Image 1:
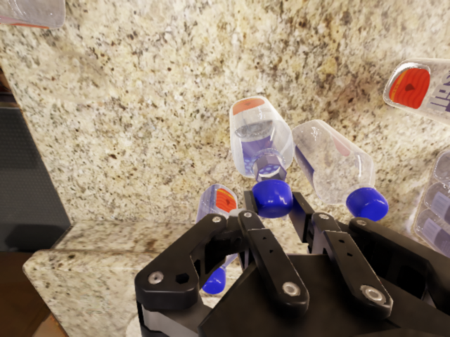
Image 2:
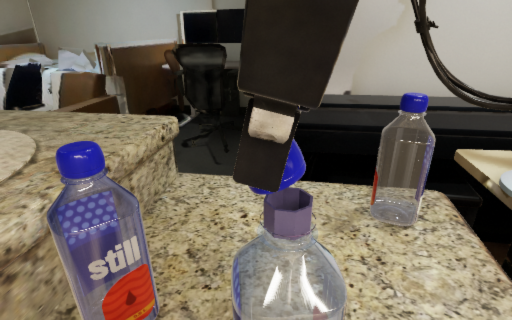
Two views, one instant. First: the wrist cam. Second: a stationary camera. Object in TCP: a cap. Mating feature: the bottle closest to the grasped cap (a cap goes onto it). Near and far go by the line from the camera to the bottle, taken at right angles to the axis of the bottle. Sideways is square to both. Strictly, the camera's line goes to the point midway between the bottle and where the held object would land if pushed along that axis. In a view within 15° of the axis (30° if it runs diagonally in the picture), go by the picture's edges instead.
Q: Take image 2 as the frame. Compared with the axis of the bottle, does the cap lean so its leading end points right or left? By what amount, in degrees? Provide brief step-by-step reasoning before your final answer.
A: Leading end at (278, 178)
10 mm back along its center line: (271, 162)
If it were straight, that would be at (279, 161)
The difference has a component of 7.9 px left
At about 1.98 px/mm, that's 7.9 / 1.98 = 4.0 mm
Its back end leans asin(4.0 / 10) = 24° that way, so its leading end points right
Answer: 24° right
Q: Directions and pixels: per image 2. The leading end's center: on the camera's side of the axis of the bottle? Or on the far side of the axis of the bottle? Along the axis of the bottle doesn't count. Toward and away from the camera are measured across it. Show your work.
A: Image 2: leading end at (278, 178), bottle at (288, 198)
Image 1: leading end at (270, 188), bottle at (271, 176)
Let g be the gap along the axis, d the offset away from image 2's camera, and s the offset to the right in image 2
s ≈ -5.3 mm
In image 2 it looks 9.9 mm out along the axis: 0.86 g + 0.51 d + 0.01 s = 9.9
In image 1 it looks -3.9 mm across the axis (right is positive): -0.94 d + 0.34 s = -3.9
Solving: g = 10.2 mm, d = 2.2 mm
Answer: far side
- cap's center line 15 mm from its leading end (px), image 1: (272, 205)
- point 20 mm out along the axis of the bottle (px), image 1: (276, 190)
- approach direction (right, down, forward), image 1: [0.01, -0.50, 0.87]
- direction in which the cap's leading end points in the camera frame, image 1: [0.03, -0.81, 0.59]
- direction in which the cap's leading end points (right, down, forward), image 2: [0.41, 0.86, 0.29]
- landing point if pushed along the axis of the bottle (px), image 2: (278, 195)
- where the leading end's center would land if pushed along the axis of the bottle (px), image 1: (268, 182)
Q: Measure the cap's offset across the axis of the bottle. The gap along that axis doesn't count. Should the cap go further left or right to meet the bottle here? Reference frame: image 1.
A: right
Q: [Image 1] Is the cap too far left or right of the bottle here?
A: left
